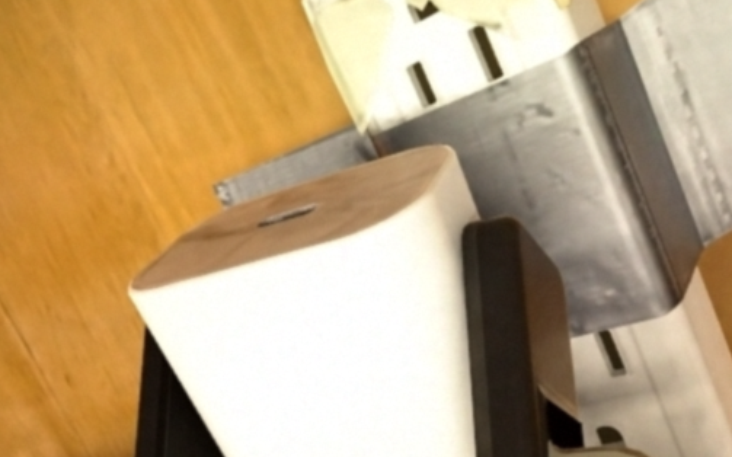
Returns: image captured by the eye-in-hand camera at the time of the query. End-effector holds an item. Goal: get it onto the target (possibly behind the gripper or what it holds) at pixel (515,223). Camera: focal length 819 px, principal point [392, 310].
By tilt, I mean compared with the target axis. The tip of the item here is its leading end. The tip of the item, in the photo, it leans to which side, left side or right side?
left
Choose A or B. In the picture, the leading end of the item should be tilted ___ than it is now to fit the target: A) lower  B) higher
A
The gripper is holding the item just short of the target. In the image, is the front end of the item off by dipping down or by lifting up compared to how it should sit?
up
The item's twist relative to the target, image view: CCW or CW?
CW
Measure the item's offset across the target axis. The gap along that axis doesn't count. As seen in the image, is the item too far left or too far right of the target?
Too far left
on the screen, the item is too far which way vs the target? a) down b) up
a
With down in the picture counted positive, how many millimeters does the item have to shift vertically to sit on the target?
-3.5 mm
